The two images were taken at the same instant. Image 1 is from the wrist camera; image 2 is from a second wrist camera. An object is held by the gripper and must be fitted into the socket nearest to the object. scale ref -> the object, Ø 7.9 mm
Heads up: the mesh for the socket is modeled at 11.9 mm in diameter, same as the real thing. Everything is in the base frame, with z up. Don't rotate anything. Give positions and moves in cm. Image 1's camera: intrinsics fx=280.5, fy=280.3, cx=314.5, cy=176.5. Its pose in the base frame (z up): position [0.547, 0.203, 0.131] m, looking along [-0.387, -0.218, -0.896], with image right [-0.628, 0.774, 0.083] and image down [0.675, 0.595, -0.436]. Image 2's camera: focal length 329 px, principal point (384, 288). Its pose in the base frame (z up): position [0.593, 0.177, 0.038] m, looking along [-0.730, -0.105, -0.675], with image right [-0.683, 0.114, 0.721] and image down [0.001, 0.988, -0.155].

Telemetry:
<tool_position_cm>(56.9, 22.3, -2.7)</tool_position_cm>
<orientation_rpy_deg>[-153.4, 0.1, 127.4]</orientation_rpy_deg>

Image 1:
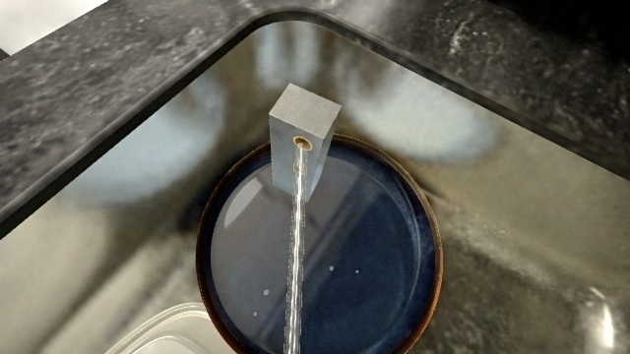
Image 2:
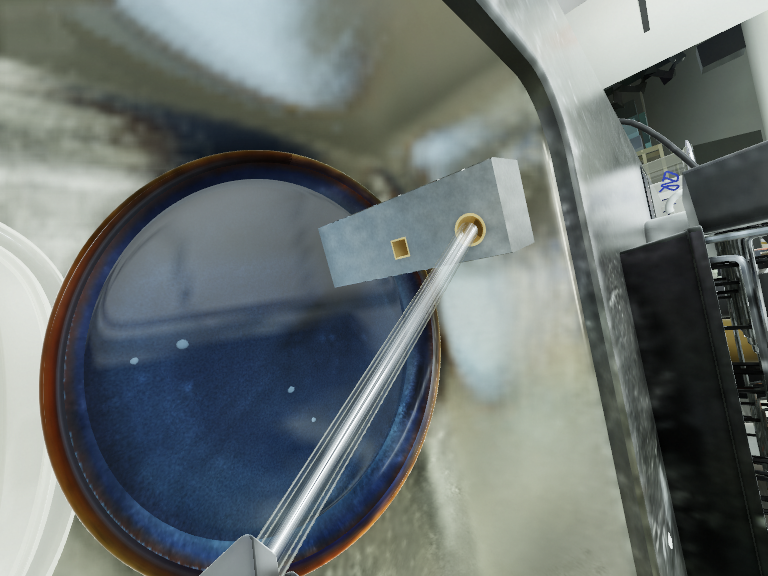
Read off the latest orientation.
[-153.4, 0.1, 127.4]
